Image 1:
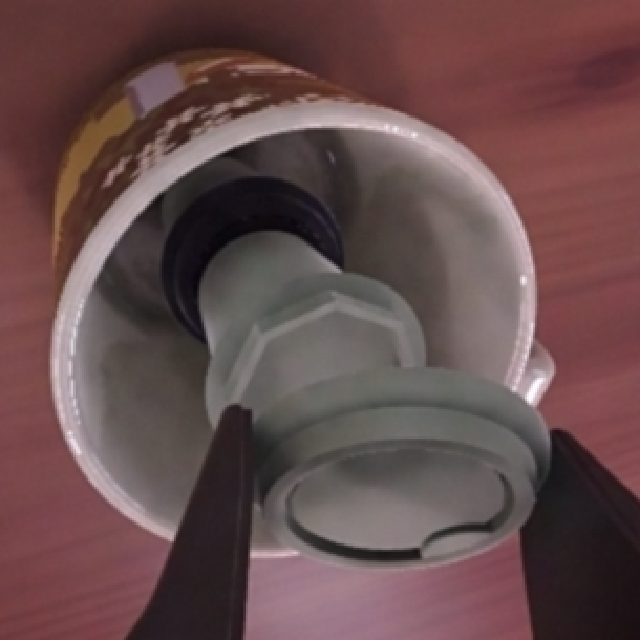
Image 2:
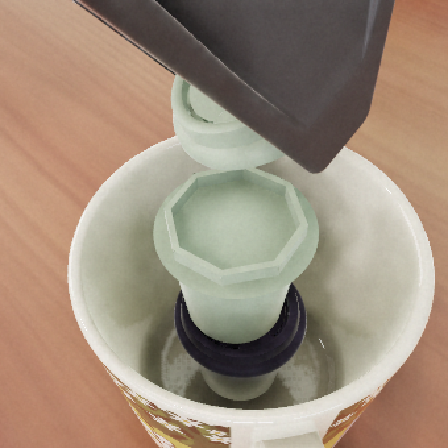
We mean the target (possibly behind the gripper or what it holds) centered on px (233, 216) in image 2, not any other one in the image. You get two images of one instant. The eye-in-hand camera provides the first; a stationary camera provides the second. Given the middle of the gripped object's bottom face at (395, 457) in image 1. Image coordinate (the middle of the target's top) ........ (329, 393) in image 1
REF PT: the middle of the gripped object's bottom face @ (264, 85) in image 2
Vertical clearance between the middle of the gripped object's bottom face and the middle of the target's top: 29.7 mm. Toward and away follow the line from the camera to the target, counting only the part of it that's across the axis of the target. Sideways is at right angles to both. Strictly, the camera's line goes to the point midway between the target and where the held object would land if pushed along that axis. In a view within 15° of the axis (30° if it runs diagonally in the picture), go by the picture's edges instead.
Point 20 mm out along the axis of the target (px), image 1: (377, 468)
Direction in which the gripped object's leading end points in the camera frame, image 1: [-0.04, -0.77, 0.64]
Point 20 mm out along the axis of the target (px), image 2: (233, 152)
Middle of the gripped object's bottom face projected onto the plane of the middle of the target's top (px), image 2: (259, 190)
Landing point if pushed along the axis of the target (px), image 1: (317, 344)
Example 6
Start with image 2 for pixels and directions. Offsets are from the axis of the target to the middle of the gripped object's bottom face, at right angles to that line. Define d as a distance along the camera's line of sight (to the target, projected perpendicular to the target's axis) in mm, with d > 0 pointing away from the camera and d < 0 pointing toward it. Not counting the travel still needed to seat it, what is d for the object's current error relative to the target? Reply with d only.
7.1
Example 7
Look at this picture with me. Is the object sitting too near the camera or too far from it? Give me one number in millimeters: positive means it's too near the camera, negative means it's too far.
-7.1 mm
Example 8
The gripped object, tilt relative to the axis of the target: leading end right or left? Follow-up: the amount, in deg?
Right, 29 deg
